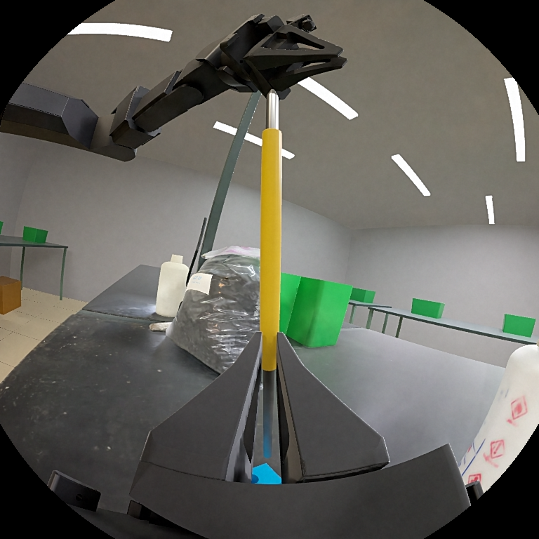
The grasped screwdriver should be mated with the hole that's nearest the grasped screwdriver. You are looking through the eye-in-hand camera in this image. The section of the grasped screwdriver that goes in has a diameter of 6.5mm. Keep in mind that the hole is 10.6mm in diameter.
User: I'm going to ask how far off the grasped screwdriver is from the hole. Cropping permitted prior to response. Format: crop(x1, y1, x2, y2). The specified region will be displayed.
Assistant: crop(210, 420, 310, 520)
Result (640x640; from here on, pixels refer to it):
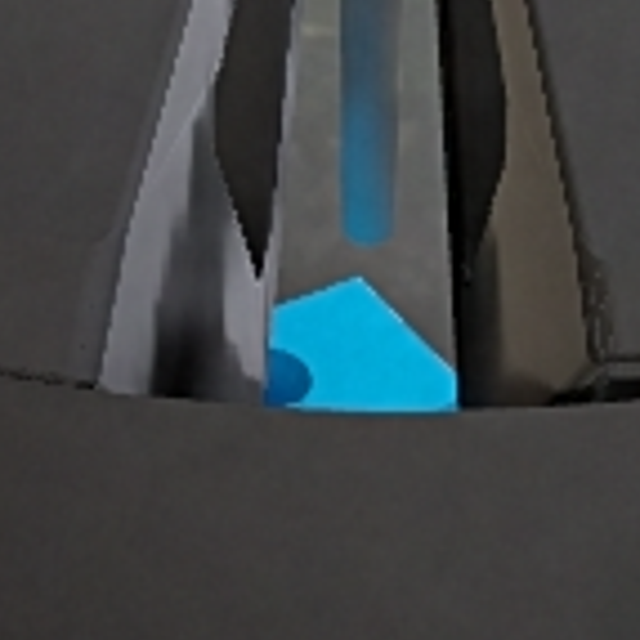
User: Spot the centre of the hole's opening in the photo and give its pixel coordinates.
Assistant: (270, 376)
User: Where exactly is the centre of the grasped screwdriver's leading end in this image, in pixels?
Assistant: (368, 228)
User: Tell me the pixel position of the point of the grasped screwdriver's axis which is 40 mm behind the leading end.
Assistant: (371, 44)
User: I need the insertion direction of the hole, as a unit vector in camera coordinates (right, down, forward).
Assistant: [-0.18, 0.98, -0.02]
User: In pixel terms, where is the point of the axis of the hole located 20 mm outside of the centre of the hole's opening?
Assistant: (294, 295)
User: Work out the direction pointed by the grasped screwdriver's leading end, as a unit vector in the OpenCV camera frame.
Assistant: [-0.01, 0.99, 0.13]
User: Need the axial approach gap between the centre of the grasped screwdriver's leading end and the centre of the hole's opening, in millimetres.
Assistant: 23 mm
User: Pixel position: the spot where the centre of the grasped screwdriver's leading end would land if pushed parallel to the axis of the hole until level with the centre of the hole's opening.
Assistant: (337, 326)
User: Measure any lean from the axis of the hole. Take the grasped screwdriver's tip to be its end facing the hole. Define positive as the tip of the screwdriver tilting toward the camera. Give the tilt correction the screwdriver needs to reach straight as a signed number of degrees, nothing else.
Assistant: 10
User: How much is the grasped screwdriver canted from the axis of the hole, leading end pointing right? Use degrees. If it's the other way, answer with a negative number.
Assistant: +8
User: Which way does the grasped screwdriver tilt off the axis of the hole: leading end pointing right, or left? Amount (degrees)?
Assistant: right, 8°
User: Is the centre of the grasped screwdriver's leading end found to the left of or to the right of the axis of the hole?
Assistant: right
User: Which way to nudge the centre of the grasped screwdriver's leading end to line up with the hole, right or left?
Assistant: left
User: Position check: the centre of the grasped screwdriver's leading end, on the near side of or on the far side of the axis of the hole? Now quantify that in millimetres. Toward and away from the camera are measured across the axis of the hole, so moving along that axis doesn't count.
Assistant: far side, 12 mm
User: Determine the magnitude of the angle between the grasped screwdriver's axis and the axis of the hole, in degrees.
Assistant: 13°
